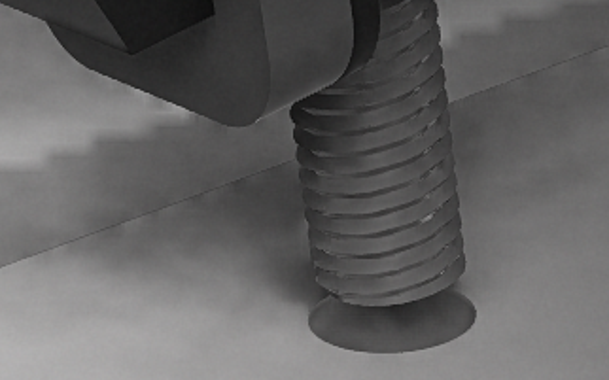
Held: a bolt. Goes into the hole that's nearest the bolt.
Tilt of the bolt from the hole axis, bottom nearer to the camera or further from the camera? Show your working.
If it were straight, the bolt would be seen about 64° from end-on
It's seen about 61° from end-on
Its rear end leans 64 - 61 = 3° nearer to the camera, so its bottom points further from the camera
So: further
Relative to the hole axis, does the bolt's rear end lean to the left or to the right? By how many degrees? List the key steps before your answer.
Bottom at (389,271)
10 mm back along its center line: (369,116)
If it were straight, that would be at (389,109)
The difference has a component of 20.7 px to the left
At about 19.09 px/mm, that's 20.7 / 19.09 = 1.1 mm
Its rear end leans asin(1.1 / 10) = 6° that way, so its bottom points to the right
So: left, 6°
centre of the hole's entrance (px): (391,314)
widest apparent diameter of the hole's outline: 164 px
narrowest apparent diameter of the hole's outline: 70 px
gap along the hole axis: 2.5 mm
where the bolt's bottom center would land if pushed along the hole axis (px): (389,311)
